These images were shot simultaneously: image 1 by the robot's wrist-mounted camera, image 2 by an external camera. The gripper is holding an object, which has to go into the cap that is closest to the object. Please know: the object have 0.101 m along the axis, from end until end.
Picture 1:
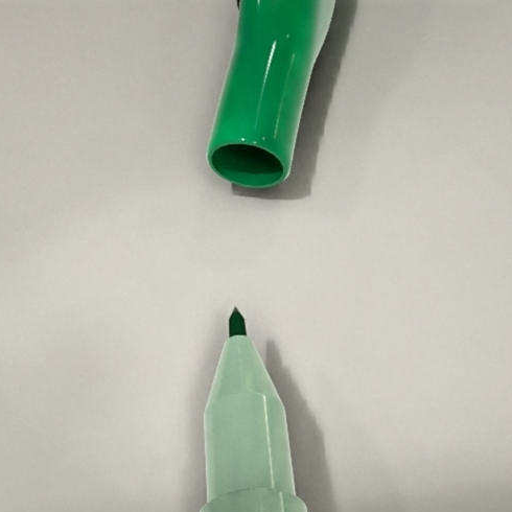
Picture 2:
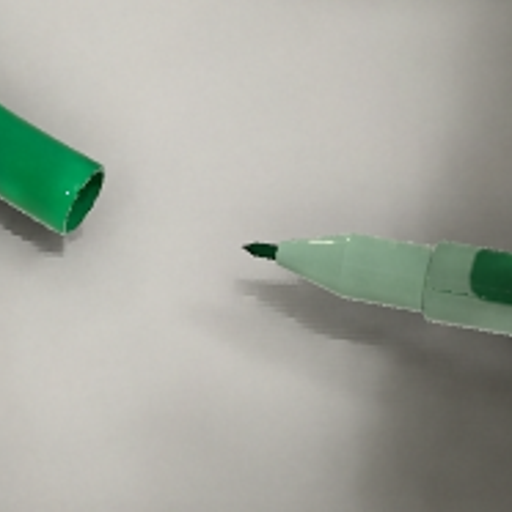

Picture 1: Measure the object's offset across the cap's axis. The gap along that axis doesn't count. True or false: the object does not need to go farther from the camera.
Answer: False
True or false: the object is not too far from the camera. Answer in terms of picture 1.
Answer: True
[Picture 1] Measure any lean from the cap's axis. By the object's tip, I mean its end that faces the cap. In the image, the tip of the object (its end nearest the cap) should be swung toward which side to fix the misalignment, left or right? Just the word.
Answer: right
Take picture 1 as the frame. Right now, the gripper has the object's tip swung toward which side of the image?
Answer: Left
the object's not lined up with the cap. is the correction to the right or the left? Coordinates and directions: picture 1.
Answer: to the left
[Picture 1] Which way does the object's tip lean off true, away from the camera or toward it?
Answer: Away
